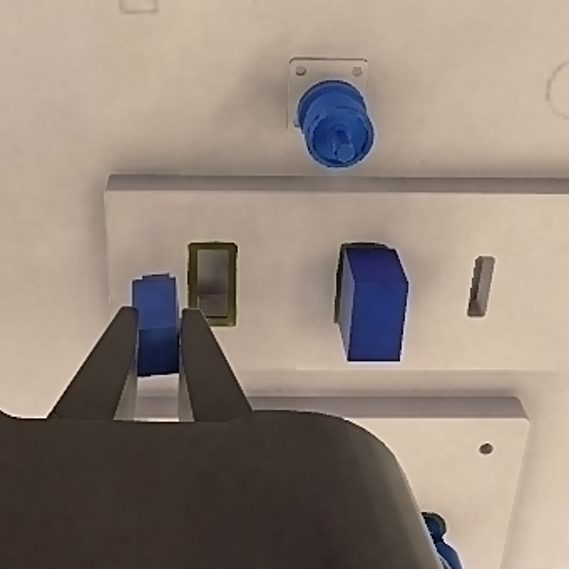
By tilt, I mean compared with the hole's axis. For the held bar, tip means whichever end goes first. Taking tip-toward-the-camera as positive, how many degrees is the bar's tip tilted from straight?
-17 degrees
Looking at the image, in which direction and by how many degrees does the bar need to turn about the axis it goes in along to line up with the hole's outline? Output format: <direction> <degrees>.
clockwise 6
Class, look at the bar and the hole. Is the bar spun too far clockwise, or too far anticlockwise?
anticlockwise
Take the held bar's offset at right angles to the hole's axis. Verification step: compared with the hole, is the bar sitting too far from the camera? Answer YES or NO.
YES
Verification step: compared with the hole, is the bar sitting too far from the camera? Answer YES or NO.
YES
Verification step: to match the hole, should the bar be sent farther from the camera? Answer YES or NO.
NO
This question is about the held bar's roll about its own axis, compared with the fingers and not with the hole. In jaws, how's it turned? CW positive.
-8°
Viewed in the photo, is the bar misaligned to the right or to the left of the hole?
Left
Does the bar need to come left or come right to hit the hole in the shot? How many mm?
Right, 11.9 mm
